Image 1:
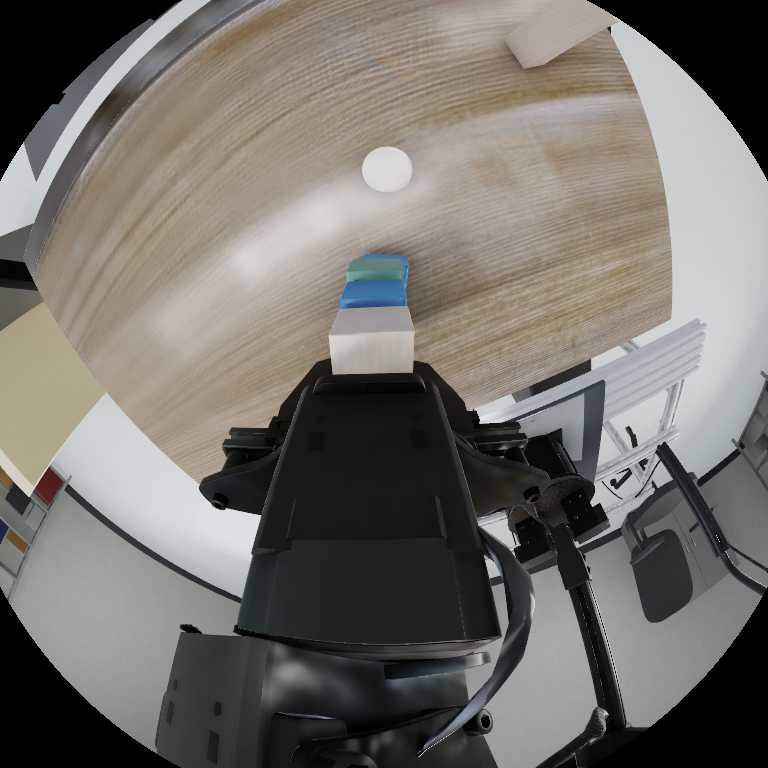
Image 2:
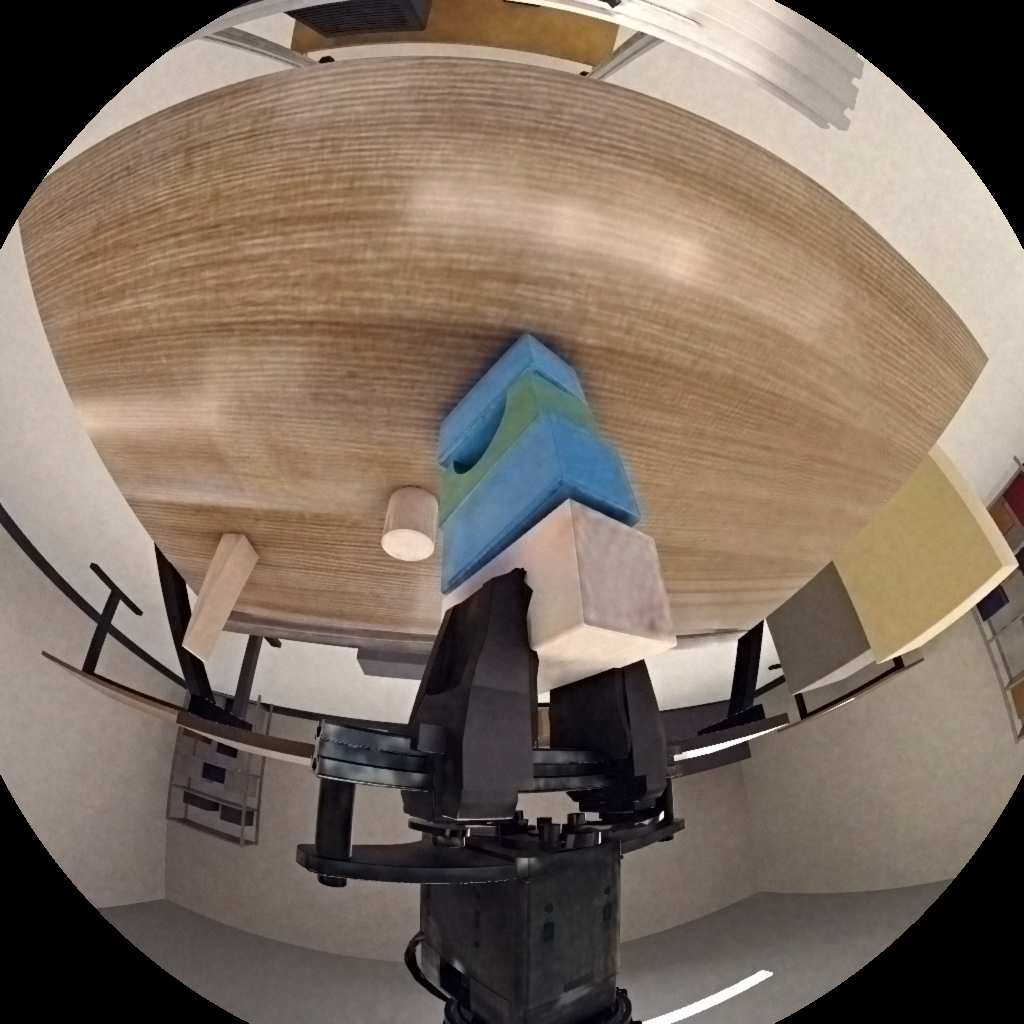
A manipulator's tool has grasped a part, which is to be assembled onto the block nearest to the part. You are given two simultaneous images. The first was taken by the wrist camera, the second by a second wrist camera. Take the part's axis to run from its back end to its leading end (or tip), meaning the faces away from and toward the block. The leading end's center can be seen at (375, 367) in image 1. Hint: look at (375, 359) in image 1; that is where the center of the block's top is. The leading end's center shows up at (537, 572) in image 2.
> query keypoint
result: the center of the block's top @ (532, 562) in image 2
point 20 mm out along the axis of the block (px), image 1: (374, 383)
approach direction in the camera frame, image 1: [-0.01, -0.58, 0.82]
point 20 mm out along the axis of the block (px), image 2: (537, 625)
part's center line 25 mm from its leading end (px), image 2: (541, 658)
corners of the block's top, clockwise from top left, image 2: (438, 594), (562, 477), (645, 521), (513, 615)
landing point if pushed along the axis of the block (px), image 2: (536, 559)
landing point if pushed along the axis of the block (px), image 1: (375, 362)
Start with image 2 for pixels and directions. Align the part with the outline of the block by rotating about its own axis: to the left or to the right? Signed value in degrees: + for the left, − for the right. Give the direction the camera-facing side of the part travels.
0
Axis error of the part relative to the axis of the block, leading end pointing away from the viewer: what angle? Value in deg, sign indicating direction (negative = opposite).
-2
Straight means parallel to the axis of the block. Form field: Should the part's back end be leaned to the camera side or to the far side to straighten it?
The back end should be leaned 2° to the camera side.
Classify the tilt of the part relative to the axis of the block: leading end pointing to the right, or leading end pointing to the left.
right
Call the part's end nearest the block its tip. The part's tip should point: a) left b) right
a
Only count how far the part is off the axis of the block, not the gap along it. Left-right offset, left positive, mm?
-1.3 mm
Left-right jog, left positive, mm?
1.3 mm
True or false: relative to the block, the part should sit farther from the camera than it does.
True
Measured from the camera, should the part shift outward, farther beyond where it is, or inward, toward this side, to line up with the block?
Outward
